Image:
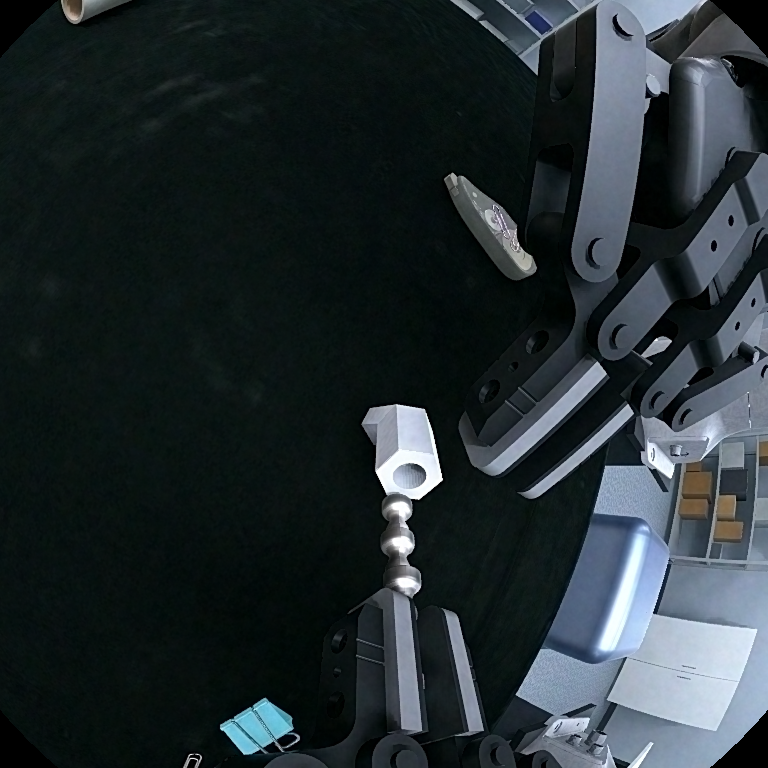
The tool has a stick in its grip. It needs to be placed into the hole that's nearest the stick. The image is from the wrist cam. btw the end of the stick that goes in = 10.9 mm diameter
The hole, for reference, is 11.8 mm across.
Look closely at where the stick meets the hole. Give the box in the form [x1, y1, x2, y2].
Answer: [300, 440, 460, 600]
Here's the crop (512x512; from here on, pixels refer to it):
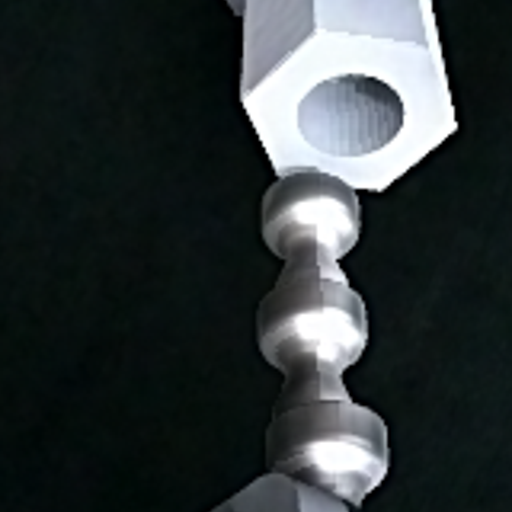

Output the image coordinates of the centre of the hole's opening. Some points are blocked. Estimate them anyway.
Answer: (350, 116)

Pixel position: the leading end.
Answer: (310, 204)

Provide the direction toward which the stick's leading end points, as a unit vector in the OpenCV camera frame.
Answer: [0.01, -0.42, 0.91]

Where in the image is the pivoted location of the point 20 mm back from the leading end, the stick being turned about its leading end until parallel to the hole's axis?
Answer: (313, 339)

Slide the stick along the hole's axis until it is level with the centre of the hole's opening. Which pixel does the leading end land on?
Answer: (309, 191)

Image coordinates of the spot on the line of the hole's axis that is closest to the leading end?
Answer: (351, 129)

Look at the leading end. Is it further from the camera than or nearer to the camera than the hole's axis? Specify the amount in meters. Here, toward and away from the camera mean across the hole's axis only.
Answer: 0.0108 m further

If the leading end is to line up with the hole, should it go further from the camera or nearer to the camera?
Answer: Nearer

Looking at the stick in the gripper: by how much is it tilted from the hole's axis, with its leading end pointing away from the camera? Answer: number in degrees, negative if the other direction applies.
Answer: 0

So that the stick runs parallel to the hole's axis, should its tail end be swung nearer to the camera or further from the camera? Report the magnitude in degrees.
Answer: 0 degrees

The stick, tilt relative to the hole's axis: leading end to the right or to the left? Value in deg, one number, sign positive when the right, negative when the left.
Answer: 0

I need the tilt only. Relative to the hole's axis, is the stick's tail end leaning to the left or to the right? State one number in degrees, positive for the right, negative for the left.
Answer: 0
